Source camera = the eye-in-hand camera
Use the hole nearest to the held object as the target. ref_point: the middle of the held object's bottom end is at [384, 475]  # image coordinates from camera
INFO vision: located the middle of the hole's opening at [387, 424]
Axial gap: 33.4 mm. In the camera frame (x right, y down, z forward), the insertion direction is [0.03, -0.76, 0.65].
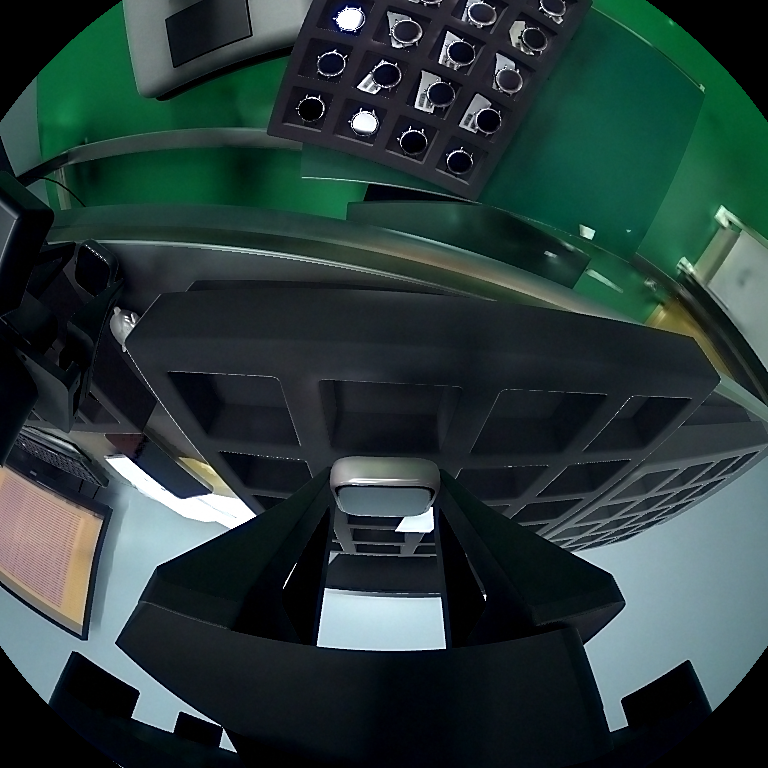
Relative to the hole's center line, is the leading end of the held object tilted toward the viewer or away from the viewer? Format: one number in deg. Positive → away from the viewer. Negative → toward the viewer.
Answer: -3

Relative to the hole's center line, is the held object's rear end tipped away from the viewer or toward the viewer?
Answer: Away

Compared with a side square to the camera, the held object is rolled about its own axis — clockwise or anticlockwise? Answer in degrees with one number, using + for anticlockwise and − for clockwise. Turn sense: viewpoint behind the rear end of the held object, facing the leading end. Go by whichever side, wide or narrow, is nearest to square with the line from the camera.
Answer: 0

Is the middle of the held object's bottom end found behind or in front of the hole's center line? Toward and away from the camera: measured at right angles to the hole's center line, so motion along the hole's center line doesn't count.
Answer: In front
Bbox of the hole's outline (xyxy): [316, 379, 465, 455]
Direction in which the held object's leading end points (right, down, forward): [0.02, -0.79, 0.61]
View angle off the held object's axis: 69 deg
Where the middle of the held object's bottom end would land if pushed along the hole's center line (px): [387, 405]
